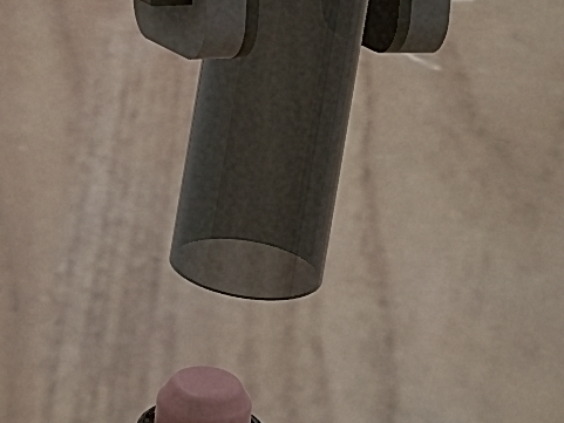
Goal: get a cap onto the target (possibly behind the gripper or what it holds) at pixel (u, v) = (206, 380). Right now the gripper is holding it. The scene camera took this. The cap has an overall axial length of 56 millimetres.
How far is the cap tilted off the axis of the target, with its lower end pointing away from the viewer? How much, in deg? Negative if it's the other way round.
-5
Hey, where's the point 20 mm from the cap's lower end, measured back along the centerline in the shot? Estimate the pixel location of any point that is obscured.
(270, 115)
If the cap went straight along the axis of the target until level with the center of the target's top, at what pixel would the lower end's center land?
(237, 365)
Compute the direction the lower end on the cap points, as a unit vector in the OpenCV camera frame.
[-0.14, 0.92, 0.37]
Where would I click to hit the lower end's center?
(245, 269)
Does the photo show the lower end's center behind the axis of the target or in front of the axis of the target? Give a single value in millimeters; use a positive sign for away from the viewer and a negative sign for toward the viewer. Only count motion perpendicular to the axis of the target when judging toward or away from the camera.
4
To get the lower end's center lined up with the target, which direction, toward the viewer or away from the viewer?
Toward
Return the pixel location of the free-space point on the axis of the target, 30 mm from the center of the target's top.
(225, 157)
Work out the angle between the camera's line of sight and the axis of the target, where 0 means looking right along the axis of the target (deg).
61
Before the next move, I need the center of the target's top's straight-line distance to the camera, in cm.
63.6 cm
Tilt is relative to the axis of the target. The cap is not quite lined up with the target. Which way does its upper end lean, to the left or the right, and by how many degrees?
To the right, 4°
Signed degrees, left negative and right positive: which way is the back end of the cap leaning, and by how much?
+4°
